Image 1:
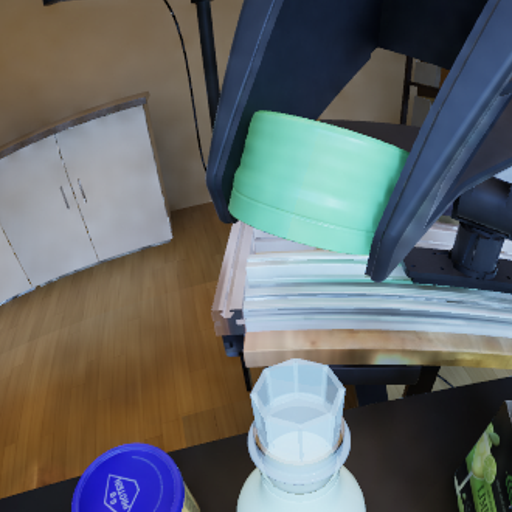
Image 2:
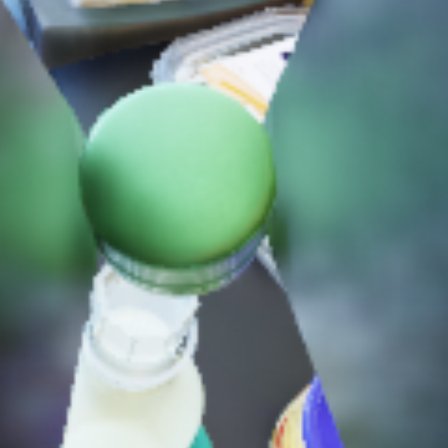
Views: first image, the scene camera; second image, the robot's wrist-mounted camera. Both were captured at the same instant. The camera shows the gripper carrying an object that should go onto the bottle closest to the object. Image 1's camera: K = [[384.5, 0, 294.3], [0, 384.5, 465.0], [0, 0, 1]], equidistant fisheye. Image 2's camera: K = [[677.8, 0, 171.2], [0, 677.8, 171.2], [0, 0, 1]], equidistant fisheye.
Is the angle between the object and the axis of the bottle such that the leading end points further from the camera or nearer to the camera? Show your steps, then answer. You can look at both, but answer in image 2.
Leading end at [179, 210]
10 mm back along its center line: [178, 187]
If it were straight, that would be at [190, 168]
The difference has a component of 18.6 px nearer to the camera
At about 5.98 px/mm, that's 18.6 / 5.98 = 3.1 mm
Its upper end leans asin(3.1 / 10) = 18° that way, so its leading end points further from the camera
=> Further

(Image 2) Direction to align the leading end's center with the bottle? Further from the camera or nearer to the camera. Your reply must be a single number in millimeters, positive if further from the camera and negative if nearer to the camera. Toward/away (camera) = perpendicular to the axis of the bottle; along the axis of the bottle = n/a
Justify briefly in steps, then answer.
Image 2: leading end at [179, 210], bottle at [146, 290]
Image 1: leading end at [307, 223], bottle at [297, 391]
Let g be the gap along the axis, d the offset away from image 2's camera, and s the offset to the right in image 2
s ≈ 1.8 mm
In image 2 it looks 12.4 mm out along the axis: 0.47 g + 0.88 d - 0.01 s = 12.4
In image 1 it looks 27.6 mm out along the axis: 0.65 g - 0.55 d + 0.52 s = 27.6
Solving: g = 36.5 mm, d = -5.4 mm
=> +5.4
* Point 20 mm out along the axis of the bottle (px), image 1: [295, 319]
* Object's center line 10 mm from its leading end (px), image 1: [325, 167]
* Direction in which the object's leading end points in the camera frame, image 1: [-0.26, 0.61, 0.75]
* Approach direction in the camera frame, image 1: [0.02, 0.49, 0.87]
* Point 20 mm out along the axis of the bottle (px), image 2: [160, 236]
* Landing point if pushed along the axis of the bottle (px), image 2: [149, 317]
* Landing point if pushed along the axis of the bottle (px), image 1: [308, 373]
